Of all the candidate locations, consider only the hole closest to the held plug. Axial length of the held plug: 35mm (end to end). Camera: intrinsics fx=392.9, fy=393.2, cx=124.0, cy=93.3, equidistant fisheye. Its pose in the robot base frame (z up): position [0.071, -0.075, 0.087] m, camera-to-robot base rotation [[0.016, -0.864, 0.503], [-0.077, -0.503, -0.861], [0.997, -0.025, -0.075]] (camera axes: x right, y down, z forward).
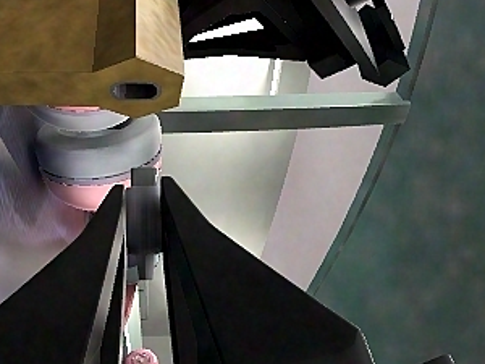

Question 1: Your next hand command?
Tilt the held plug's back end 5 degrees to the near side, pivoting on its leading end. Shift the held plug 3 mm left and 2 mm to the near side. Then slide it straight in.
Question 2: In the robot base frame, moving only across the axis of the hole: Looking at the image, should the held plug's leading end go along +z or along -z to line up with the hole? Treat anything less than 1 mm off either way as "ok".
-z
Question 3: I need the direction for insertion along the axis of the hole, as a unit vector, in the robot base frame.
[1.00, -0.08, 0.00]
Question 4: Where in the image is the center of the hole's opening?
(135, 91)
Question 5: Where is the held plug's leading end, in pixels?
(143, 168)
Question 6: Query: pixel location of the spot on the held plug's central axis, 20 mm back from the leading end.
(145, 231)
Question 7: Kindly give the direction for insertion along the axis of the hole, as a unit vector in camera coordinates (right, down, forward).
[0.02, -0.82, 0.57]
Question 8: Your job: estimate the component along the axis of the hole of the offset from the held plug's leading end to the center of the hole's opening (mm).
28
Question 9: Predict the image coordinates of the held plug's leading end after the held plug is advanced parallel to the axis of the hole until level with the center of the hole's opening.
(143, 94)
